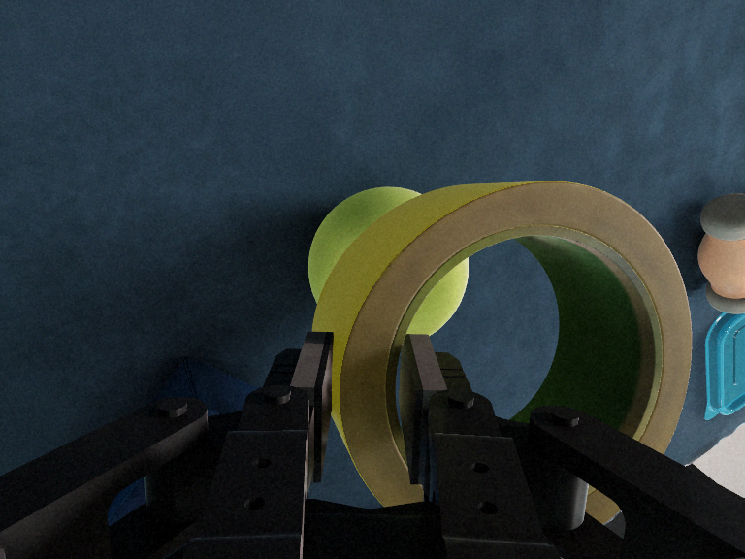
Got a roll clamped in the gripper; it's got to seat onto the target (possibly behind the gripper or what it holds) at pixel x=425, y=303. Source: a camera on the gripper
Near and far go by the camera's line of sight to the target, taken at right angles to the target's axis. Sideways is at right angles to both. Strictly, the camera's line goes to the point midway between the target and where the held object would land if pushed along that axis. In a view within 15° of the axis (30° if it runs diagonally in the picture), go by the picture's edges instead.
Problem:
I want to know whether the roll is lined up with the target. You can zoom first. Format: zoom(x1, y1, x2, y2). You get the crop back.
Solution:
zoom(260, 159, 660, 559)
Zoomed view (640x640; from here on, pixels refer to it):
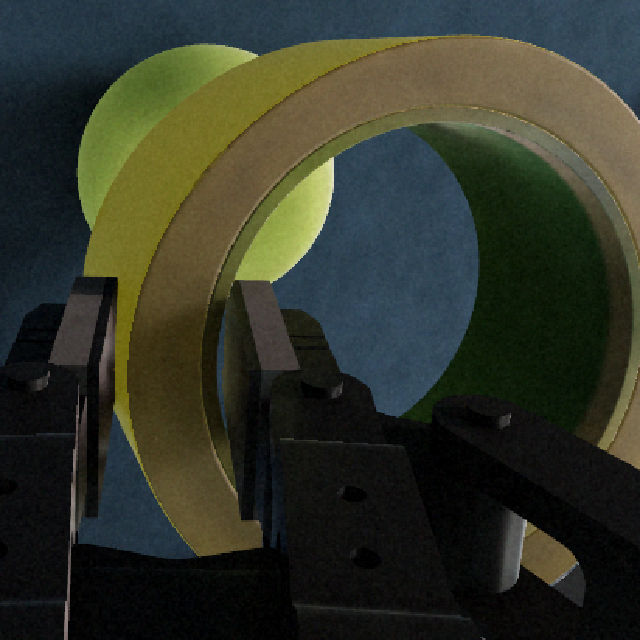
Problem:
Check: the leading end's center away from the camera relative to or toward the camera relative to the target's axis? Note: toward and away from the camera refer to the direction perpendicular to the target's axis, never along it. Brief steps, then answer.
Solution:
Leading end at (322, 279), target at (264, 231)
Gap along the axis ≈ 17.7 mm
Pushed straight on, it lands at (282, 241)
Its miss has a component of 19.9 px away from the camera
Scale that way ≈ 3.26 px/mm
Offset = 19.9 / 3.26 = 6.1 mm
So: Away
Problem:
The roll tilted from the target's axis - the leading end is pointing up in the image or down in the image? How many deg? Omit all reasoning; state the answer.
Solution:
Down, 6 degrees
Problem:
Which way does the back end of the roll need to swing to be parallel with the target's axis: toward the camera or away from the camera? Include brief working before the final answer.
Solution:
If it were straight, the roll would be seen about 46° from end-on
It's seen about 26° from end-on
Its back end leans 46 - 26 = 20° toward the camera, so its leading end points away from the camera
So: Away
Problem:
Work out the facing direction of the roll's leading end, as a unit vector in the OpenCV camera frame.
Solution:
[-0.24, -0.14, 0.96]
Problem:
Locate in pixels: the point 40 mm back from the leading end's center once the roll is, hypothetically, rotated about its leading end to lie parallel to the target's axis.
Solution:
(438, 390)
